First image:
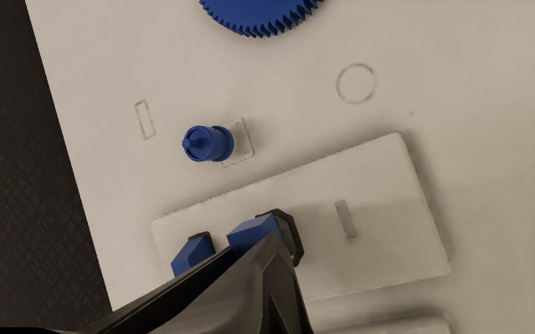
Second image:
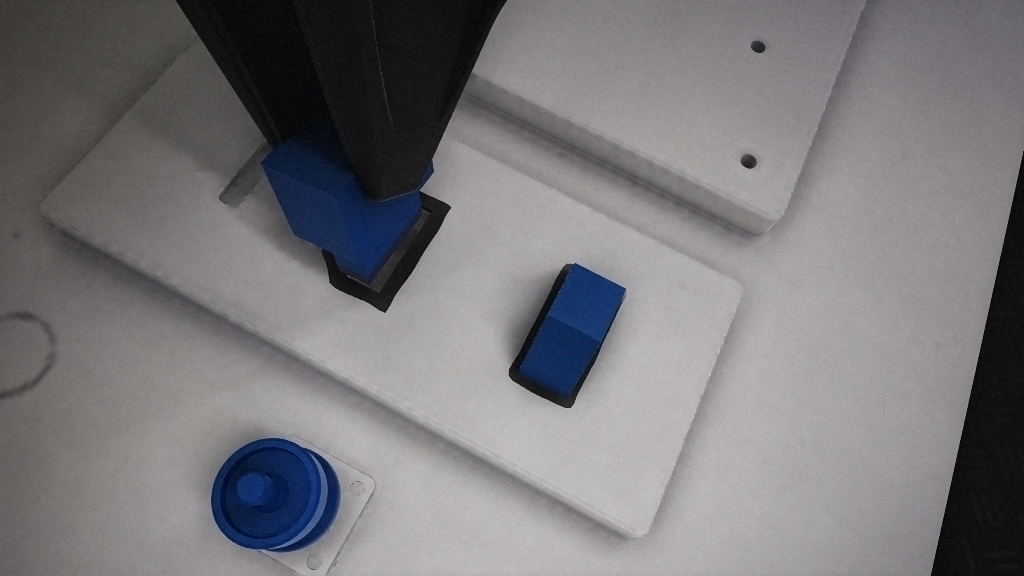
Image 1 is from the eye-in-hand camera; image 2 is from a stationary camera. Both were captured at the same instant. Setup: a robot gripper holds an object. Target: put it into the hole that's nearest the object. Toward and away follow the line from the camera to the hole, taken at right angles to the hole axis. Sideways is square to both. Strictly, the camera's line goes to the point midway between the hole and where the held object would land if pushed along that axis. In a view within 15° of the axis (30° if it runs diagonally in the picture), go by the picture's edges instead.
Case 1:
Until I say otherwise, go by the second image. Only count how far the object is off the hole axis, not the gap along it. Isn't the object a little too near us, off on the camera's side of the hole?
Yes
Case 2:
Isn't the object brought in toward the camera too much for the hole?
Yes
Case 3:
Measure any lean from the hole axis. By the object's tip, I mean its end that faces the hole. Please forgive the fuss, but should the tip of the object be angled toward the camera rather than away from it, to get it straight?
No
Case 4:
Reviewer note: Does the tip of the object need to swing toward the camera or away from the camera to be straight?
The tip needs to swing 11° away from the camera.
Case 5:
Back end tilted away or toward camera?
away
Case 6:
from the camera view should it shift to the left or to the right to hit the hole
to the right
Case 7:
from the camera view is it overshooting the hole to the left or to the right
to the left
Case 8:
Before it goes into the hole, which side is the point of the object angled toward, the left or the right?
It's angled toward the right.
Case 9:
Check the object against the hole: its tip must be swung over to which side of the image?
Left
